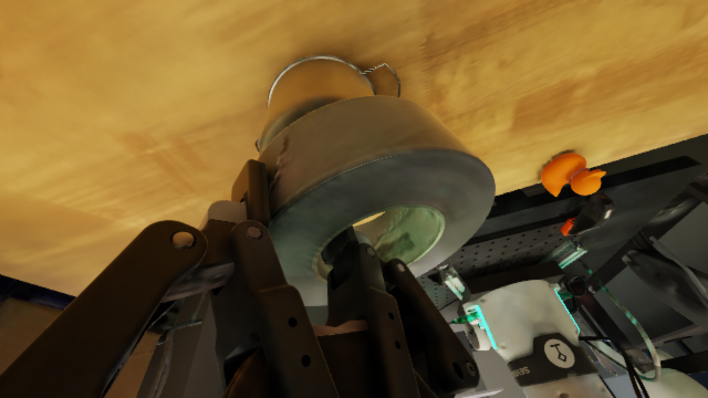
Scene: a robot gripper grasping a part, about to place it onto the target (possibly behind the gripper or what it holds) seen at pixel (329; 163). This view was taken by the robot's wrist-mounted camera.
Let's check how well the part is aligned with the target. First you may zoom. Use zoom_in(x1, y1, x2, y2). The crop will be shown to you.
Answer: zoom_in(200, 40, 520, 360)
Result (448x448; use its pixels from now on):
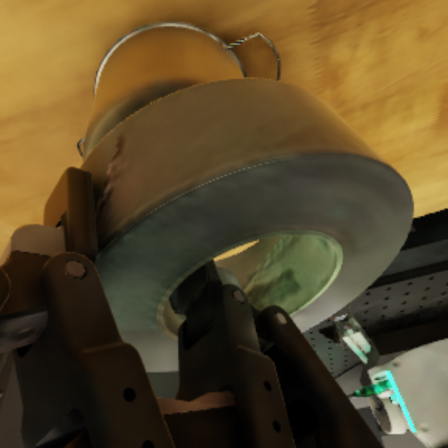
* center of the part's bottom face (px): (218, 216)
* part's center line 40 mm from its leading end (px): (247, 282)
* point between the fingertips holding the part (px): (125, 206)
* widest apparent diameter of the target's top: 186 px
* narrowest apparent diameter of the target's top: 149 px
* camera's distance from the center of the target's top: 16.8 cm
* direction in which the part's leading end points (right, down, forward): [-0.30, -0.71, 0.63]
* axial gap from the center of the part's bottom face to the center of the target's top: 16 mm
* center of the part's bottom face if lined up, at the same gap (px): (182, 194)
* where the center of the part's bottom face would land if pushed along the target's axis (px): (214, 195)

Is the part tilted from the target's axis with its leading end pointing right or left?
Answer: left

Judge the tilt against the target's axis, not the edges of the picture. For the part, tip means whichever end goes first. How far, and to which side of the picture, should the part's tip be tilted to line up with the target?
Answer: 10° to the right

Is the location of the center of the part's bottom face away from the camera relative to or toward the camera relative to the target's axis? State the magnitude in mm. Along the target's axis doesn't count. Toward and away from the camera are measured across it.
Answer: away, 18 mm

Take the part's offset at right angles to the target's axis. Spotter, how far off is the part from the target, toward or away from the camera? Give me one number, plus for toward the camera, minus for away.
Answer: -18 mm

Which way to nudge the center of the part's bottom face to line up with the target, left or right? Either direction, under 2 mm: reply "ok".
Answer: left

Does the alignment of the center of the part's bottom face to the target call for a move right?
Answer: no

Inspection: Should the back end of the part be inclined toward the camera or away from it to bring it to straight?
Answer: The back end should be inclined 3° toward the camera.
